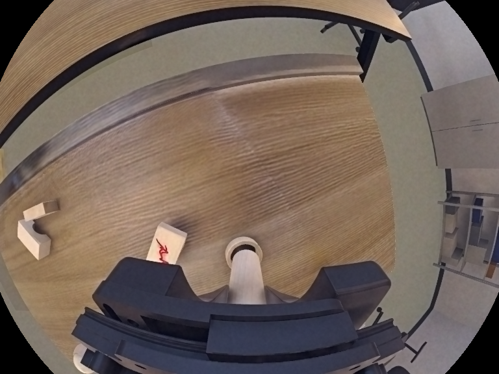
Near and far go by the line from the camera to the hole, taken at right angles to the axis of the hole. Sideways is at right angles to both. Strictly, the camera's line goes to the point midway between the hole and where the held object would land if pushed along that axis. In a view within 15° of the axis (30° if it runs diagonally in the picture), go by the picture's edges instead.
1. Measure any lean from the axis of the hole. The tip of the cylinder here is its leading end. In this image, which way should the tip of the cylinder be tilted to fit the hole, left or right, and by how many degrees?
Left, 11.4 degrees

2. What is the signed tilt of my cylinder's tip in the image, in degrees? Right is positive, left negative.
11.4°

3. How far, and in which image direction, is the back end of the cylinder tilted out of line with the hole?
11.4° to the left
